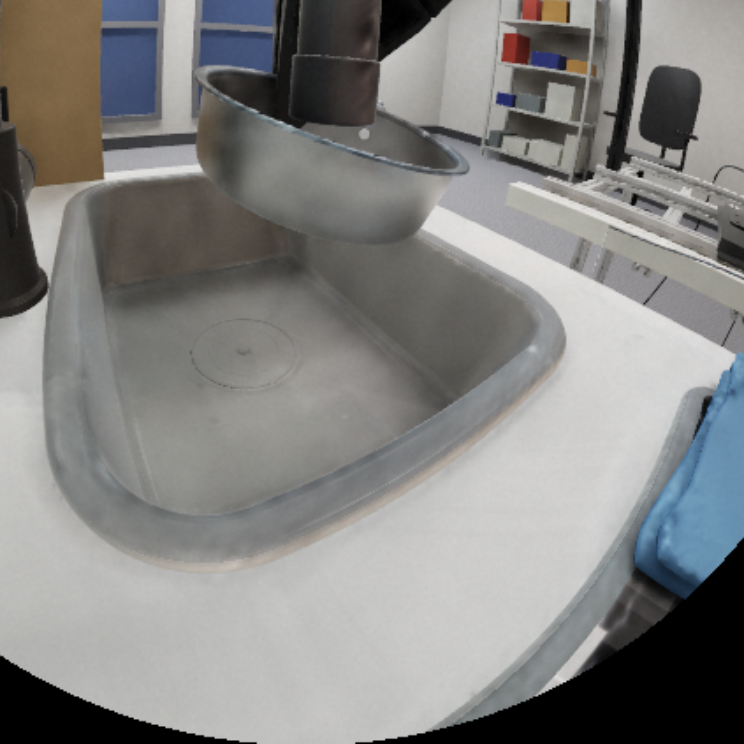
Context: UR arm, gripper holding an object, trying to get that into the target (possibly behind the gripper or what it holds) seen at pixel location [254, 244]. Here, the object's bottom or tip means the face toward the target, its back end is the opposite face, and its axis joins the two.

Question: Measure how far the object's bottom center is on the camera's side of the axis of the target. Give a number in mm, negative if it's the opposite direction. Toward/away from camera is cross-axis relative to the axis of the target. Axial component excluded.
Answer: 21

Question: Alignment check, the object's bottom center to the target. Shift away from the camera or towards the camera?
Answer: Away

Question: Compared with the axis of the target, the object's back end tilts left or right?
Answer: Right

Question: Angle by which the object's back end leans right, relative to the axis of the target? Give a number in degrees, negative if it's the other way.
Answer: 14

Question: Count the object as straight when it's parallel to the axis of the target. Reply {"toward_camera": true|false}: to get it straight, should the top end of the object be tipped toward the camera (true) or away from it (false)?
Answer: {"toward_camera": false}

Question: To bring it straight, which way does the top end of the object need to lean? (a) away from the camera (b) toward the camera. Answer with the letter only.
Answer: a

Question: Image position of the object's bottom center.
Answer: (309, 183)

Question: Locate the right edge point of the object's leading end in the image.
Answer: (410, 212)

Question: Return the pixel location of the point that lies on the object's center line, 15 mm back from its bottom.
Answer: (323, 146)

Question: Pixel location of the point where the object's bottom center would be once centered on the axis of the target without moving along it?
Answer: (256, 164)

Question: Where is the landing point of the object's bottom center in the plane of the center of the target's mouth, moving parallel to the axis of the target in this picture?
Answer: (303, 270)

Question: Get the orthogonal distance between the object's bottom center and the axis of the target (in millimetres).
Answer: 30 mm
